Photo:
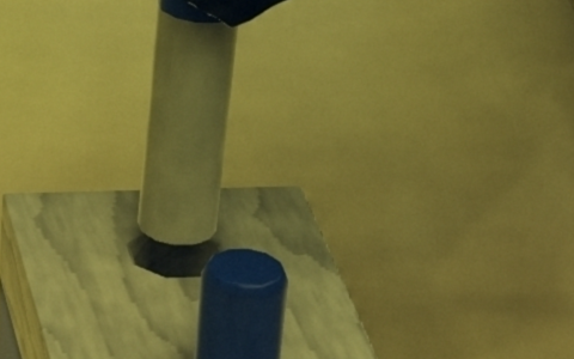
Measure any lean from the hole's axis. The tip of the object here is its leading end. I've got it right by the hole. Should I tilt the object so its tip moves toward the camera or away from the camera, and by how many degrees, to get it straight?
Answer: Tip away from the camera, 3°
